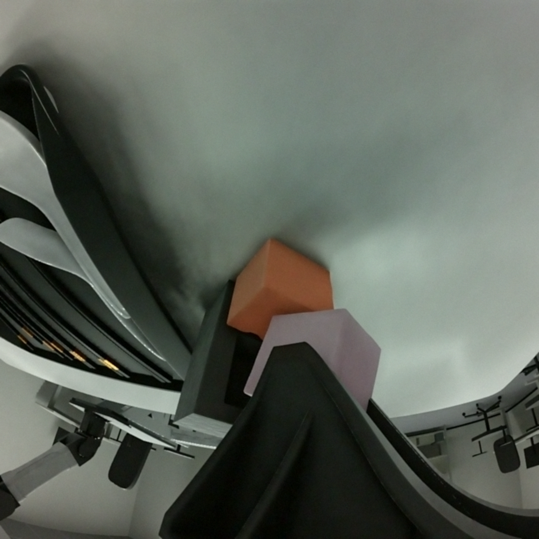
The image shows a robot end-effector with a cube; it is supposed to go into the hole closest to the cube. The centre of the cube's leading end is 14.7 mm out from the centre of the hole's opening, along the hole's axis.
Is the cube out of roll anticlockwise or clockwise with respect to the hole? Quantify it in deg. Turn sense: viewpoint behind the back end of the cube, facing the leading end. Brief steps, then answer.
Across its leading end, its midline runs from (271, 405) to (296, 334)
Matched to the hole, that would run from (273, 406) to (295, 333)
So it's rolled about 3° clockwise
Answer: Clockwise, 3 degrees

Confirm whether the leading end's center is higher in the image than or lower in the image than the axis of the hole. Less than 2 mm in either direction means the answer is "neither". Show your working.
Leading end at (285, 369), hole at (266, 378)
Gap along the axis ≈ 14.7 mm
Pushed straight in, it lands at (267, 379)
Its miss has a component of 1.0 px toward the bottom of the picture
Scale that way ≈ 2.11 px/mm
Offset = 1.0 / 2.11 = 0.5 mm
Answer: neither

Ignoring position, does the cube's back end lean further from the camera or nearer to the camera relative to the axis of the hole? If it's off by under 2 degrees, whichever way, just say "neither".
neither

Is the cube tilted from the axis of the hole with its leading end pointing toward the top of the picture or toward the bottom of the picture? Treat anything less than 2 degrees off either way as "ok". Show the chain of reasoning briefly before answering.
Leading end at (285, 369)
30 mm back along its center line: (347, 373)
If it were straight, that would be at (333, 339)
The difference has a component of 36.7 px toward the bottom of the picture
At about 2.77 px/mm, that's 36.7 / 2.77 = 13.2 mm
Its back end leans asin(13.2 / 30) = 26° that way, so its leading end points toward the top of the picture
Answer: Up

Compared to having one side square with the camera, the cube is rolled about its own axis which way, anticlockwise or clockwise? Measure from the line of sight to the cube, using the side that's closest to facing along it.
Clockwise
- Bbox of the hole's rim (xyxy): [223, 332, 300, 422]
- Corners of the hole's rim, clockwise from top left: (237, 332), (300, 357), (296, 422), (223, 403)
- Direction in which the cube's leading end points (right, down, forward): [-0.69, 0.18, 0.70]
